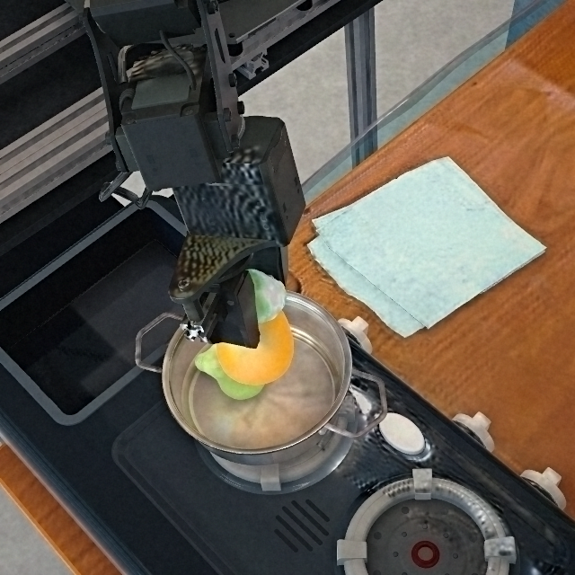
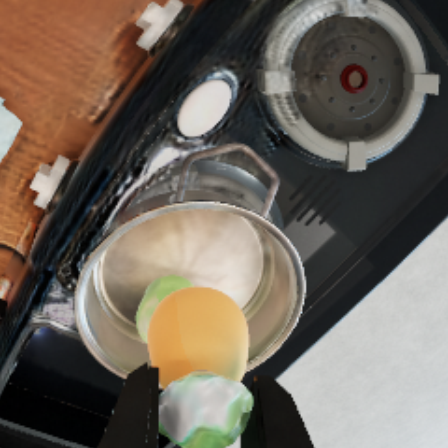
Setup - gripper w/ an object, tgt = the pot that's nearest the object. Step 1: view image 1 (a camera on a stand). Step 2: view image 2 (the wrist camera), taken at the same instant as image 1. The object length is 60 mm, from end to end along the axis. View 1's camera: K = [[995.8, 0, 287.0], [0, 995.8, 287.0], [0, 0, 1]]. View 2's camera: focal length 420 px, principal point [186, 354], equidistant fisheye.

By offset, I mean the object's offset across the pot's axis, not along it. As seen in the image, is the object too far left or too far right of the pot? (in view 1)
Too far right

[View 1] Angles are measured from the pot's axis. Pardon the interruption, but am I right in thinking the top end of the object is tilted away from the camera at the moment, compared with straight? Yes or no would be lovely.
Yes

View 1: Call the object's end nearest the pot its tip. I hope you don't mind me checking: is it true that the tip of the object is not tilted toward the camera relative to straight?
No

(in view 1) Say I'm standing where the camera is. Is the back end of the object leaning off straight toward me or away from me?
Away

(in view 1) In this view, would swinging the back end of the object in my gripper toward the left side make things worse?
No

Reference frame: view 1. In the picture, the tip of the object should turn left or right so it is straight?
right

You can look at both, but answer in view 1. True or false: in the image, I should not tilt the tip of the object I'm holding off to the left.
True
